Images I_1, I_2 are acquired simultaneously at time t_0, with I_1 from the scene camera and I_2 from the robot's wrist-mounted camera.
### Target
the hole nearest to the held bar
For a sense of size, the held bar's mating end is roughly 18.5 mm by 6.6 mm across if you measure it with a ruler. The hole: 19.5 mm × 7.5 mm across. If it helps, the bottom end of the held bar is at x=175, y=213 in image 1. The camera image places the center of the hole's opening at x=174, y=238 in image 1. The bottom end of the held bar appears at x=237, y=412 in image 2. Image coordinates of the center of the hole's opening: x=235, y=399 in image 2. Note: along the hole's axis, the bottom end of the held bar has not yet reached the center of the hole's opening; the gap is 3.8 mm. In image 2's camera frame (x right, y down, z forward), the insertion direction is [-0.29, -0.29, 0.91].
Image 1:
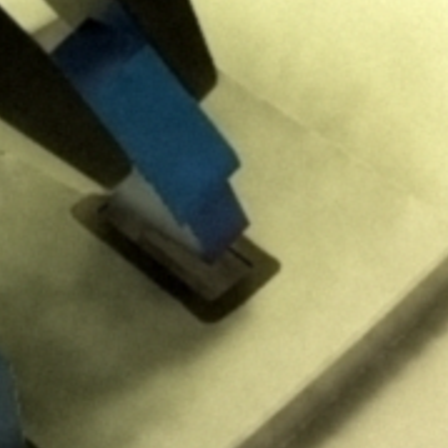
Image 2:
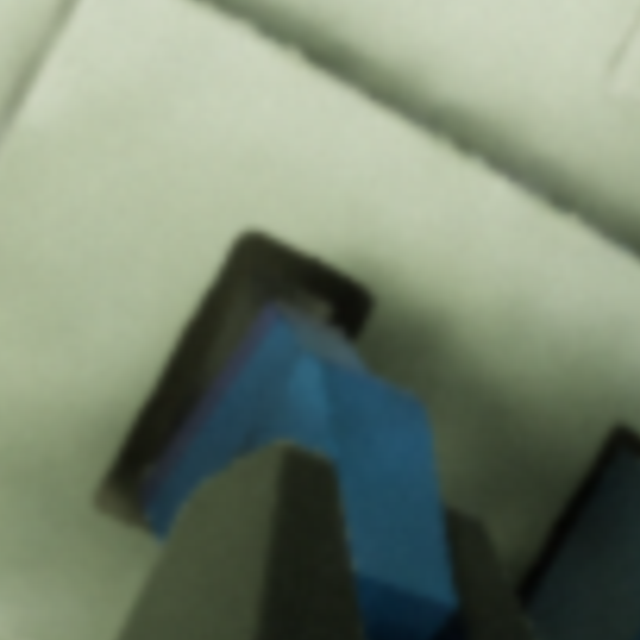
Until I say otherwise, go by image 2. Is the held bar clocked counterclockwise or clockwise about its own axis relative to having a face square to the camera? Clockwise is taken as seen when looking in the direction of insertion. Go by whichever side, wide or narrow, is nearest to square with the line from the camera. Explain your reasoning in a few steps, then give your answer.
Across its leading end, its midline runs from x=172, y=506 to x=306, y=314
Square to the camera, that would run from x=126, y=471 to x=349, y=354
So it's rolled about 34° counterclockwise
=> Counterclockwise
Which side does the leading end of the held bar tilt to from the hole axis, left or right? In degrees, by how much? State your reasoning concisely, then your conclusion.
Leading end at x=237, y=412
10 mm back along its center line: x=280, y=494
If it were straight, that would be at x=268, y=453
The difference has a component of 12.8 px right
At about 14.22 px/mm, that's 12.8 / 14.22 = 0.9 mm
Its rear end leans asin(0.9 / 10) = 5° that way, so its leading end points left
=> 5° left
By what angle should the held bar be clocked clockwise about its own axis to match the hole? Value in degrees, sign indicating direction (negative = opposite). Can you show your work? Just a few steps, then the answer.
Across its leading end, its midline runs from x=172, y=506 to x=306, y=314
Matched to the hole, that would run from x=171, y=506 to x=307, y=314
So it's rolled about 0°
=> 0
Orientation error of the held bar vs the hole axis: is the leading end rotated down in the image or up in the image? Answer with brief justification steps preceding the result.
Leading end at x=237, y=412
10 mm back along its center line: x=280, y=494
If it were straight, that would be at x=268, y=453
The difference has a component of 44.4 px down in the image
At about 13.77 px/mm, that's 44.4 / 13.77 = 3.2 mm
Its rear end leans asin(3.2 / 10) = 19° that way, so its leading end points up in the image
=> Up
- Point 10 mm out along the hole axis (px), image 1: x=173, y=180
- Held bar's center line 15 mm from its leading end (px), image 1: x=127, y=128
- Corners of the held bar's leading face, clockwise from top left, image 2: x=271, y=298, x=341, y=329, x=207, y=518, x=136, y=494
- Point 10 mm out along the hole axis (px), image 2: x=265, y=437
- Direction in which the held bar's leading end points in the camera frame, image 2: [-0.36, -0.57, 0.74]
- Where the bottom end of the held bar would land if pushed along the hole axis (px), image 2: x=227, y=398
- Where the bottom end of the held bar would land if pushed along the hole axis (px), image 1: x=176, y=234
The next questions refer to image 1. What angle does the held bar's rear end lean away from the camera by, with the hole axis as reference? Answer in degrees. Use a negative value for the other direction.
0
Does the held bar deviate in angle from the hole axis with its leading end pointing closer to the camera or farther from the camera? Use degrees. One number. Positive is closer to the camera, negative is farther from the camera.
0
